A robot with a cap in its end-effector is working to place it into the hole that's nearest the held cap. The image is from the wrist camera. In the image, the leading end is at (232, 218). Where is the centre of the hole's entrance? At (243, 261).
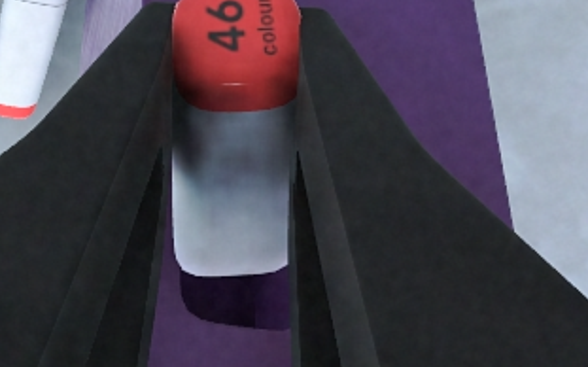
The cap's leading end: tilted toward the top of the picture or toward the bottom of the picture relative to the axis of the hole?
down

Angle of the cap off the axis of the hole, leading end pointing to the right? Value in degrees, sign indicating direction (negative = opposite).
15

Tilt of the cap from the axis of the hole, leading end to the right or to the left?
right

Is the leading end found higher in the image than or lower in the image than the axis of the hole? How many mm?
higher, 0.3 mm

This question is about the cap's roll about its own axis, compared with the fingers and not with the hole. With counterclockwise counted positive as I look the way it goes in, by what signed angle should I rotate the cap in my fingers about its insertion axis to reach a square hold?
-6°

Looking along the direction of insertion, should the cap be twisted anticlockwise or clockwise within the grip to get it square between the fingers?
clockwise

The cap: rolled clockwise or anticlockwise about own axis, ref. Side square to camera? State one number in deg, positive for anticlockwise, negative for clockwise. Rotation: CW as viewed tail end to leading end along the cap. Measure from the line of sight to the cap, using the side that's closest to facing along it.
5

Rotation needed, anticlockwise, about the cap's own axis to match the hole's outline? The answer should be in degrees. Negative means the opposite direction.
-5

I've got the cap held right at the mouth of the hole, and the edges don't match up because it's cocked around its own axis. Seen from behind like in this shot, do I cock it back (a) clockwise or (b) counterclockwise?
a
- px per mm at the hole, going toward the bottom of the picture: 7.6
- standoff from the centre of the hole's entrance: 10.4 mm
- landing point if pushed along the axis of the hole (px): (210, 255)
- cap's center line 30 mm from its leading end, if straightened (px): (310, 87)
